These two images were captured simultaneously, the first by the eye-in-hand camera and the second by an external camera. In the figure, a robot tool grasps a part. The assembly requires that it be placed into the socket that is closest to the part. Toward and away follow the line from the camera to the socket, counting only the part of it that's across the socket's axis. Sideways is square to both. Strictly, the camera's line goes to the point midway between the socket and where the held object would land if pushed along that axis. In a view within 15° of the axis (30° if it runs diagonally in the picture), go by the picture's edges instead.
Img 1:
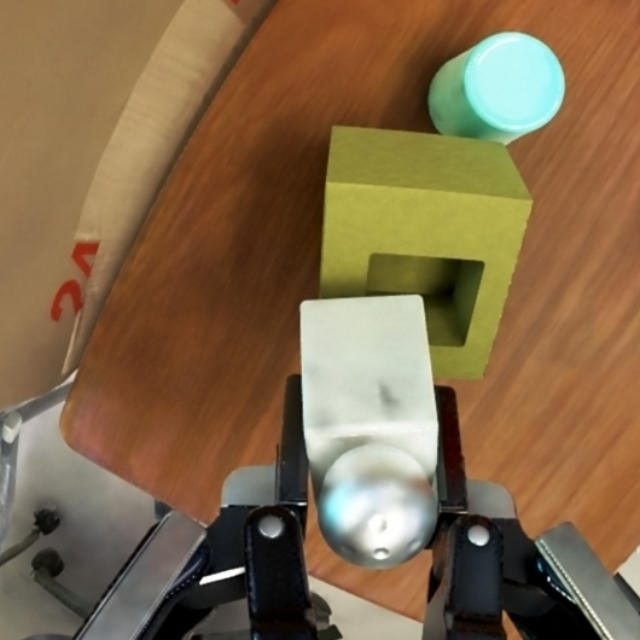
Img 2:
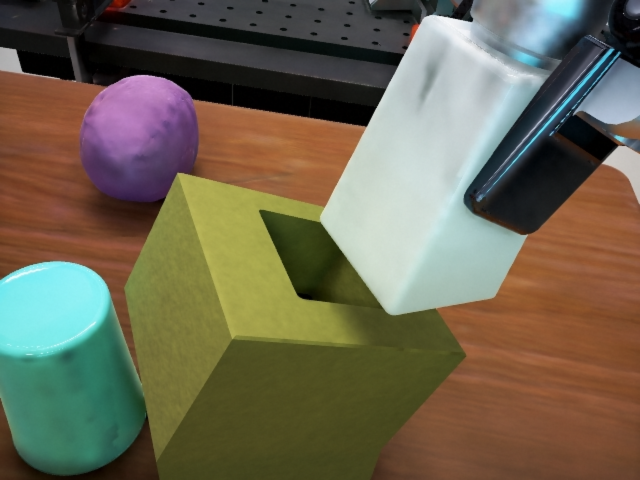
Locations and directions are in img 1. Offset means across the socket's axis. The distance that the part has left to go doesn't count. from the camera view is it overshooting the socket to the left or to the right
to the left
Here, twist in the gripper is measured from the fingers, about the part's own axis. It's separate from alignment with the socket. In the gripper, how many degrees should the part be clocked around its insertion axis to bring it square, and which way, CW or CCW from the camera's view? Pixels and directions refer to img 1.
9° CW
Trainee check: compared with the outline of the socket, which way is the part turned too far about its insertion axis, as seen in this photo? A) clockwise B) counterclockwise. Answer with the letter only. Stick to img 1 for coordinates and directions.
B
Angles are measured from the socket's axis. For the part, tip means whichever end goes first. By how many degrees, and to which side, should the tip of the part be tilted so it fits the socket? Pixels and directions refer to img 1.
2° to the right
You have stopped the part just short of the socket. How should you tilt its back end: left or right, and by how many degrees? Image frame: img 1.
Left, 2°
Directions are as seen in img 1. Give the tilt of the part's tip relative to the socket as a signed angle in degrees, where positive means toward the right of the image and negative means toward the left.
-2°
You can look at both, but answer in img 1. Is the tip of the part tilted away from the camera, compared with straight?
Yes
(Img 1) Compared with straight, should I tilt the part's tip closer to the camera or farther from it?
Closer to the camera.
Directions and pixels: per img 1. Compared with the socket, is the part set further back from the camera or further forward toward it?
Further back
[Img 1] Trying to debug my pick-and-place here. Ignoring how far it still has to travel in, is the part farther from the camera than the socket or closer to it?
Farther
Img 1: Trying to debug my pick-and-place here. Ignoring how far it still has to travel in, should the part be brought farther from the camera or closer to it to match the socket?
Closer
